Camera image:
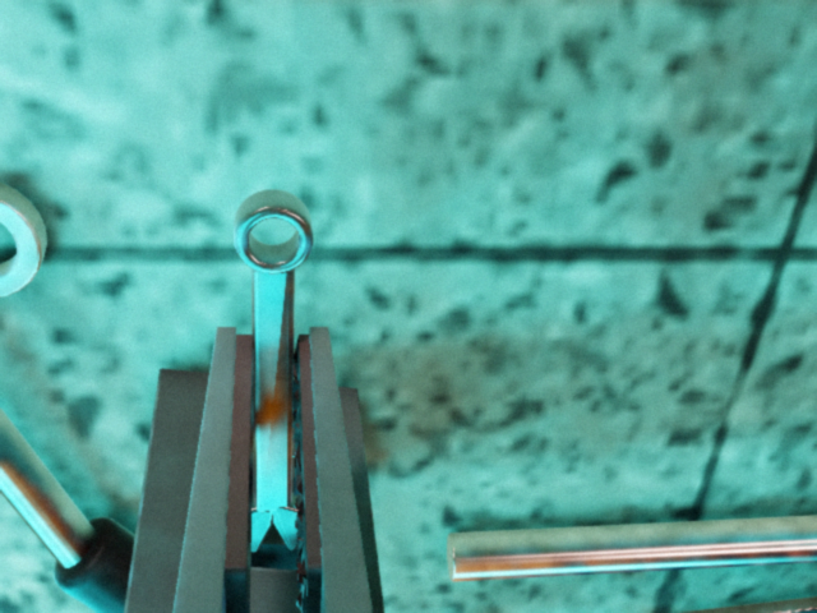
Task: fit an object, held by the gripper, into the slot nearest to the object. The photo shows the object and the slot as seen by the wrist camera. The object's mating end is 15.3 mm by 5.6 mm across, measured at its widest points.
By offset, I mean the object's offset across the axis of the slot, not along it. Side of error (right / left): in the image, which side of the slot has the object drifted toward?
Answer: Left
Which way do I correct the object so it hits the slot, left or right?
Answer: right
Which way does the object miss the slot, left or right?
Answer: left
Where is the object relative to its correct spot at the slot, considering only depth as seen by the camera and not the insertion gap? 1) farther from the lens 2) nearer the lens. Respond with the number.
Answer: 1
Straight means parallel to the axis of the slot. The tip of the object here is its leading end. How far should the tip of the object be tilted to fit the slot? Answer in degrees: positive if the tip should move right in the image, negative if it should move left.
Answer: -9°
